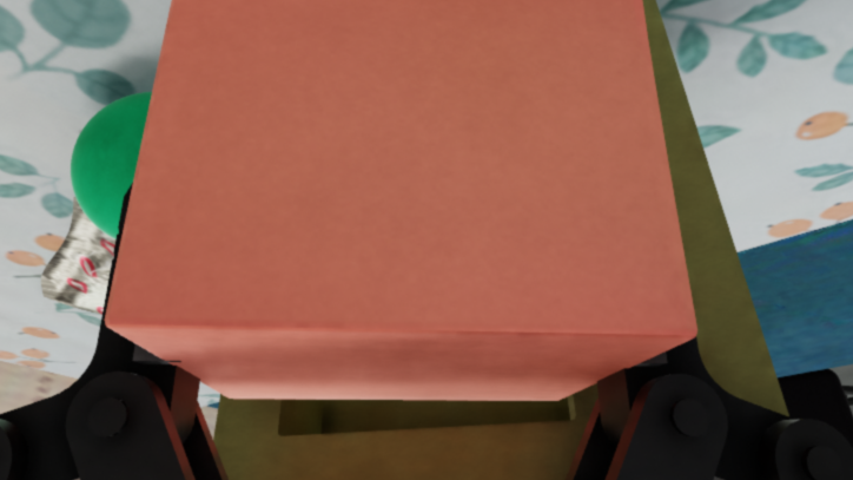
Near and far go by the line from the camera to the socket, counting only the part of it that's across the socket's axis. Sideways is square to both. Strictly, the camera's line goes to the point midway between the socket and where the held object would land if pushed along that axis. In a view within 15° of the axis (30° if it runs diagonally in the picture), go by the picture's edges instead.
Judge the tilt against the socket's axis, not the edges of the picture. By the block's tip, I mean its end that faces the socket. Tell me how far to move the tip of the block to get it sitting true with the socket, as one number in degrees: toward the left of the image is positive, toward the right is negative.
-10°
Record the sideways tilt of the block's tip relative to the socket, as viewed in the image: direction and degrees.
Left, 10°
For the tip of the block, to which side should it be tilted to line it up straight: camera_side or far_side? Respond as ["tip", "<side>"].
["tip", "camera_side"]
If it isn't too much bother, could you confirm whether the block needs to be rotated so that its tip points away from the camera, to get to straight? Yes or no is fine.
No
